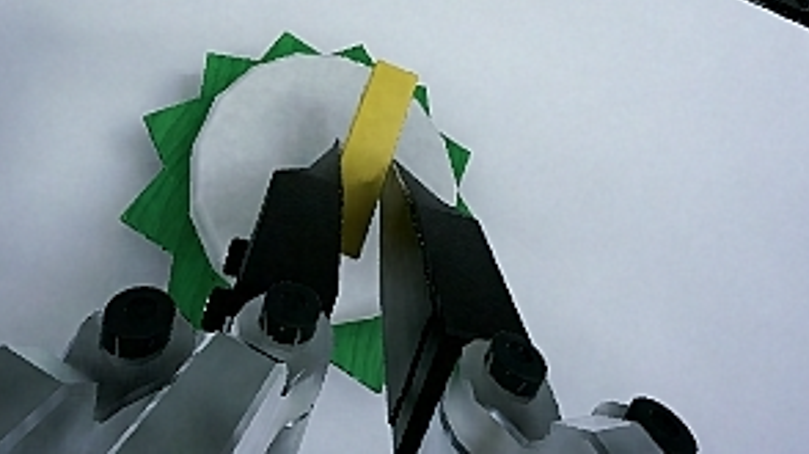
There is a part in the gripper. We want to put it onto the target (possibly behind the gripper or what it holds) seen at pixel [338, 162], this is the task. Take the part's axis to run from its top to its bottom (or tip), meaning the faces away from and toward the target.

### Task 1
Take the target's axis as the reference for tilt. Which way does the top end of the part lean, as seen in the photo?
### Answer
Left
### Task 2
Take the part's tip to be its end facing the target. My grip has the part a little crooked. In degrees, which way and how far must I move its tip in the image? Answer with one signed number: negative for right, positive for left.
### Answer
9°
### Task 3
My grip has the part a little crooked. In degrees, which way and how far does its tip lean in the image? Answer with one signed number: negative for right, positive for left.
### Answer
-9°
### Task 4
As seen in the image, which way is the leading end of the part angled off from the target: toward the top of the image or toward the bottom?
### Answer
top
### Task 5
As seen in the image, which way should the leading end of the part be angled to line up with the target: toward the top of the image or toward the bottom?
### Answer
bottom
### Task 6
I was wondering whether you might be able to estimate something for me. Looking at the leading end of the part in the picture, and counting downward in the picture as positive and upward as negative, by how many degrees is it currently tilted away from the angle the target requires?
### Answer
-11°
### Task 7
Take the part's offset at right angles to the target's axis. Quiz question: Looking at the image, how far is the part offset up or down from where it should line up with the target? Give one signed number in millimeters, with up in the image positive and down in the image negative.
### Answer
-6.6 mm
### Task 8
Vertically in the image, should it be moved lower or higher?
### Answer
Higher
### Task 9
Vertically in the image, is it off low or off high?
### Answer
Low
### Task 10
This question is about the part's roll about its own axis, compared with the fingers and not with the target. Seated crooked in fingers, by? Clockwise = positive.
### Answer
+8°
